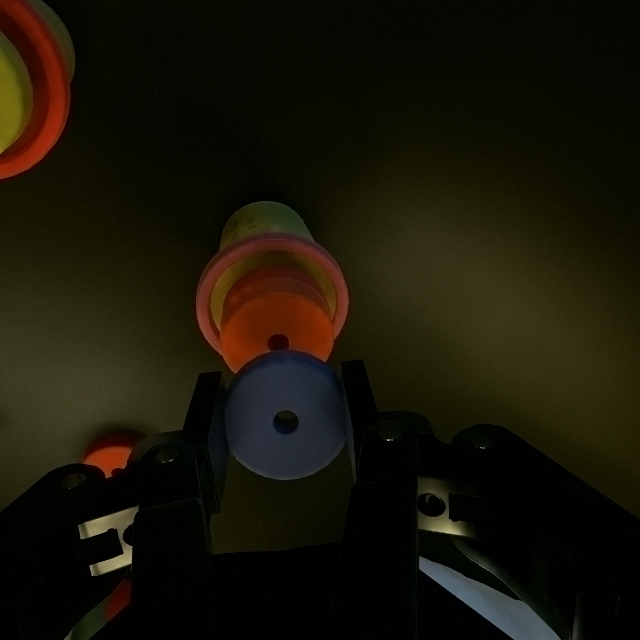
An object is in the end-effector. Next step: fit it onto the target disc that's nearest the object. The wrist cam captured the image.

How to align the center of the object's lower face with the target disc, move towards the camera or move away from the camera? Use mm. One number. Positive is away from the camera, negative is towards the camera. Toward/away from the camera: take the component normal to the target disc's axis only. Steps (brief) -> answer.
Leading end at (286, 407), target disc at (278, 343)
Gap along the axis ≈ 21.0 mm
Pushed straight on, it lands at (279, 365)
Its miss has a component of 21.9 px away from the camera
Scale that way ≈ 2.49 px/mm
Offset = 21.9 / 2.49 = 8.8 mm
=> -8.8
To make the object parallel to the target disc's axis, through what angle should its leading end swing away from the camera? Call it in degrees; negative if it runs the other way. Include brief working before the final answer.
If it were straight, the object would be seen about 41° from end-on
It's seen about 22° from end-on
Its rear end leans 41 - 22 = 19° towards the camera, so its leading end points away from the camera
=> -19
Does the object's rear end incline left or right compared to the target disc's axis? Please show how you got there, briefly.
Leading end at (286, 407)
10 mm back along its center line: (285, 420)
If it were straight, that would be at (289, 430)
The difference has a component of 2.3 px left
At about 3.52 px/mm, that's 2.3 / 3.52 = 0.7 mm
Its rear end leans asin(0.7 / 10) = 4° that way, so its leading end points right
=> left
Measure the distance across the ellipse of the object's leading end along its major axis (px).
124 px
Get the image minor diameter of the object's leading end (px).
115 px
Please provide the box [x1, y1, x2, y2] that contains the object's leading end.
[224, 348, 347, 463]
